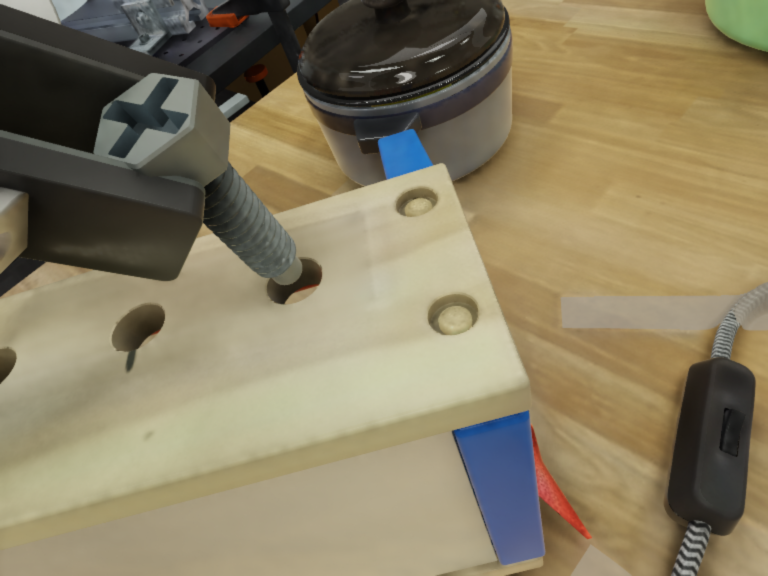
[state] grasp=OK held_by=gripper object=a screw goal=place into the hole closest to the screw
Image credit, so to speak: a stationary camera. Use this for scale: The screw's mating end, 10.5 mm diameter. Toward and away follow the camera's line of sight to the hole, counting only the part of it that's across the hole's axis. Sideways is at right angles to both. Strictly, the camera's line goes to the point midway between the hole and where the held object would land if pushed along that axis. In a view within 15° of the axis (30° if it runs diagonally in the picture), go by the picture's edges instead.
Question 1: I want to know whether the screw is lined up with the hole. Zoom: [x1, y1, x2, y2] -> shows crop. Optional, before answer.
[120, 80, 400, 360]
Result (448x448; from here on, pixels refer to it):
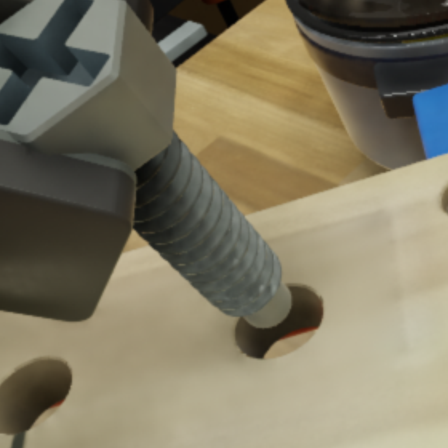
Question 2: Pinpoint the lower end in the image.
[269, 306]
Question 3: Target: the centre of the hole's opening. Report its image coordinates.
[277, 320]
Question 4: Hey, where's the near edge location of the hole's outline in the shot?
[294, 349]
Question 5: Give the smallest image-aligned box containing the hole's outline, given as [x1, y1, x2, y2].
[233, 285, 322, 357]
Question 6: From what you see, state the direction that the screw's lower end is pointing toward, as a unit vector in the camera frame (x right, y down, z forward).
[0.27, 0.43, 0.86]
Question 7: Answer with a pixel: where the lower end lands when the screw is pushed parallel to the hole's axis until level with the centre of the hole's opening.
[278, 322]
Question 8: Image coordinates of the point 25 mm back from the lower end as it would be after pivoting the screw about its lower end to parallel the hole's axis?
[193, 175]
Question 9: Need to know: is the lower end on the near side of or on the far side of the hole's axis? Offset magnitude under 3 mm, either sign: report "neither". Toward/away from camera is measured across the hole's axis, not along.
neither
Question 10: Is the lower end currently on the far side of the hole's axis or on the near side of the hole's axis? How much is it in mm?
0.5 mm to the near side
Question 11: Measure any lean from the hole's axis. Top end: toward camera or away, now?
toward
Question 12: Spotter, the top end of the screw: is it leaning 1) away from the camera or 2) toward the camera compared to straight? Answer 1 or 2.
2
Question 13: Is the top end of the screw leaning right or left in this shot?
Left.
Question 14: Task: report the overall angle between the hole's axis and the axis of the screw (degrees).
13.7
